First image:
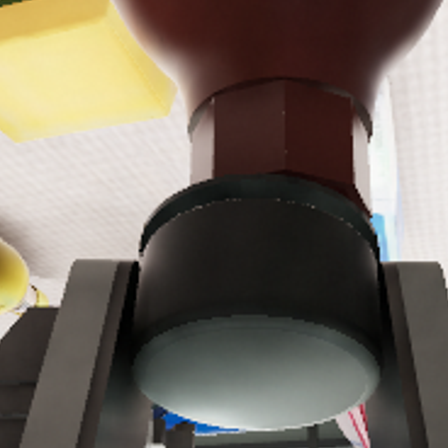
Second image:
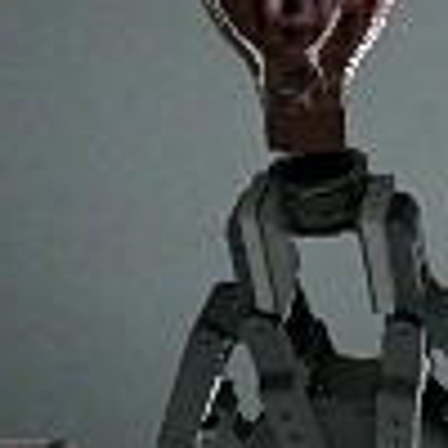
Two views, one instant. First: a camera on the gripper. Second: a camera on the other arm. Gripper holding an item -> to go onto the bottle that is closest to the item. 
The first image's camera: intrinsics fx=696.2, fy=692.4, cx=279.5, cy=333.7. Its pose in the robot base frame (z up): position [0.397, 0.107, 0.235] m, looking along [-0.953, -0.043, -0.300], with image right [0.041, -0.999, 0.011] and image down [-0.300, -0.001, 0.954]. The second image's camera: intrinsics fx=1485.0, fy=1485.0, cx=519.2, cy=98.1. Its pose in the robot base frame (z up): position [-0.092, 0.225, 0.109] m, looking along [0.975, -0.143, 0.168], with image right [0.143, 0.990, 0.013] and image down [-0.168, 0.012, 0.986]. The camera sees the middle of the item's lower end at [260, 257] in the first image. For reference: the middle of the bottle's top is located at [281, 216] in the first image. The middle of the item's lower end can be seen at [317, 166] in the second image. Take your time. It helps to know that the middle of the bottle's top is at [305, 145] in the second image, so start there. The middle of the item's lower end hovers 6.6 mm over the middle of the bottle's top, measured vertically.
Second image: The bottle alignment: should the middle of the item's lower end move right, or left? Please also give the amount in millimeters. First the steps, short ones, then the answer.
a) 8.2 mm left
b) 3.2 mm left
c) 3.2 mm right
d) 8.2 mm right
Leading end at [317, 166], bottle at [305, 145]
Gap along the axis ≈ 6.6 mm
Pushed straight on, it lands at [316, 144]
Its miss has a component of 11.1 px right
Scale that way ≈ 3.49 px/mm
Offset = 11.1 / 3.49 = 3.2 mm
Answer: b
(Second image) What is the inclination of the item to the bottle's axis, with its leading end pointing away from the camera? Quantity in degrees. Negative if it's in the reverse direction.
-12
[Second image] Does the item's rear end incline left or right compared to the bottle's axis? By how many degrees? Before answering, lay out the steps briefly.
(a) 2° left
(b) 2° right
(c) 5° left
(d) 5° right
Leading end at [317, 166]
10 mm back along its center line: [321, 197]
If it were straight, that would be at [318, 200]
The difference has a component of 3.2 px right
At about 3.45 px/mm, that's 3.2 / 3.45 = 0.9 mm
Its rear end leans asin(0.9 / 10) = 5° that way, so its leading end points left
Answer: d
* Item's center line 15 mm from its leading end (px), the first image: [257, 361]
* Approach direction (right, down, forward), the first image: [-0.01, -0.95, 0.30]
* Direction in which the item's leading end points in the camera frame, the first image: [0.01, -0.86, 0.51]
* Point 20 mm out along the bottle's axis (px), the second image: [308, 212]
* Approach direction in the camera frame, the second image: [-0.01, -0.99, -0.17]
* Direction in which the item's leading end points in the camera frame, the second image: [-0.07, -0.92, -0.38]
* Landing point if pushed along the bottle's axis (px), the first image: [259, 210]
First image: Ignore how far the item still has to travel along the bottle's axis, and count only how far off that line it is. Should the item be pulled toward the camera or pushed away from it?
pushed
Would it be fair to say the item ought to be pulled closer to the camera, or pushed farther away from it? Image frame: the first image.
pushed
